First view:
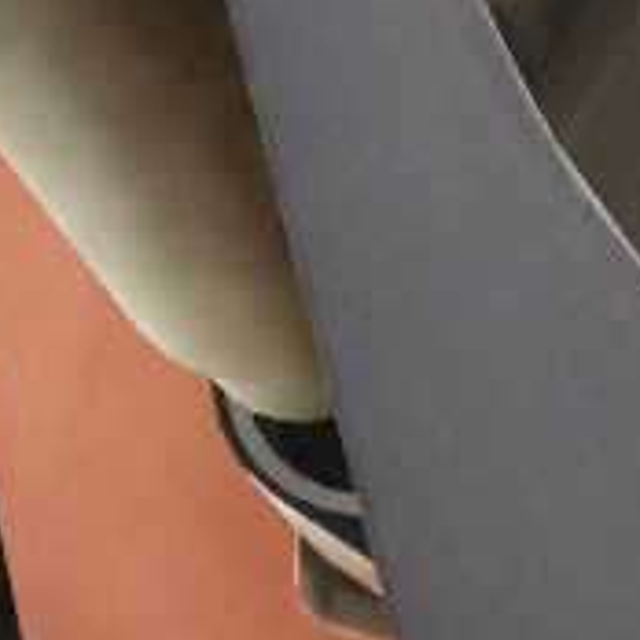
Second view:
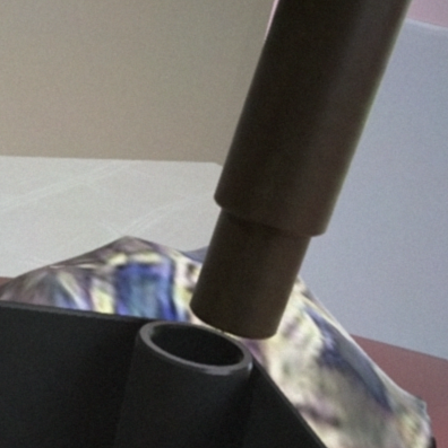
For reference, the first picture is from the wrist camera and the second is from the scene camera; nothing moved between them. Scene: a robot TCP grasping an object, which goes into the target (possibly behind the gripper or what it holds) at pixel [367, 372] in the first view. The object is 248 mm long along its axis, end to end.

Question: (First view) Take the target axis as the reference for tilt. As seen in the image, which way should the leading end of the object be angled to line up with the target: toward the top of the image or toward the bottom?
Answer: top

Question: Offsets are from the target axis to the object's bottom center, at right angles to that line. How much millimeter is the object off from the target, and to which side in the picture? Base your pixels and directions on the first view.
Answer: 3.3 mm to the left

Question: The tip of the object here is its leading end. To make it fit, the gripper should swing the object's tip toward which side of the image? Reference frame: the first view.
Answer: Left

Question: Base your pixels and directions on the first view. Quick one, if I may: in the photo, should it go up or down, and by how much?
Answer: Down, 2.9 mm
